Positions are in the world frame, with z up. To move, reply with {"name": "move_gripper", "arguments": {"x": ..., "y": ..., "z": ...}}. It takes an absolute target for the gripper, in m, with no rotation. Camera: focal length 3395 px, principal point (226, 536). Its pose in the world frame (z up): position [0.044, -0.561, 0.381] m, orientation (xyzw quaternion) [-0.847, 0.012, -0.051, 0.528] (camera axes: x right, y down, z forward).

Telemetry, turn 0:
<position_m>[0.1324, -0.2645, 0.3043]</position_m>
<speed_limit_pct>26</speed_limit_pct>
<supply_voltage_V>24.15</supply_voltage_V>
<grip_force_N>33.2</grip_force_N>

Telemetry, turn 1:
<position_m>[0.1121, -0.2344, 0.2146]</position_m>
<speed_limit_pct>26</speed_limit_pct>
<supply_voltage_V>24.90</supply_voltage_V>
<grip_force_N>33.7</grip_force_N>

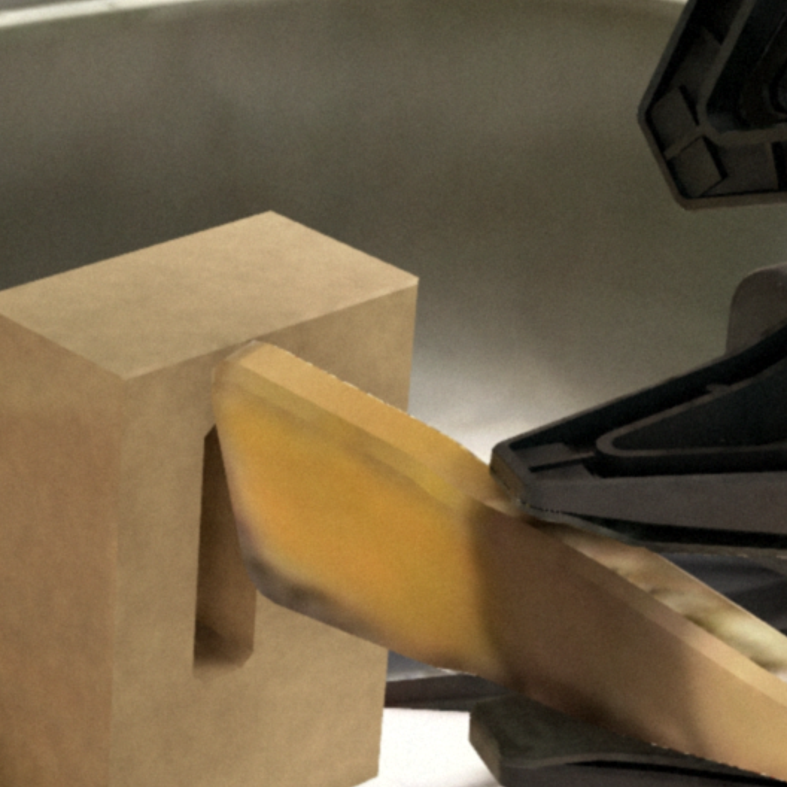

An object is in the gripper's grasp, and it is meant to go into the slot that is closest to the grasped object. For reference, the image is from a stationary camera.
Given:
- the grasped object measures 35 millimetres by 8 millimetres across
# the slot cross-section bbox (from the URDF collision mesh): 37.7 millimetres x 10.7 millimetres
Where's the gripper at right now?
[0.1121, -0.2344, 0.2146]
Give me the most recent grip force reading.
33.7 N
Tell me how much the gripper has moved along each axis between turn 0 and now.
[-0.0203, 0.0301, -0.0897]
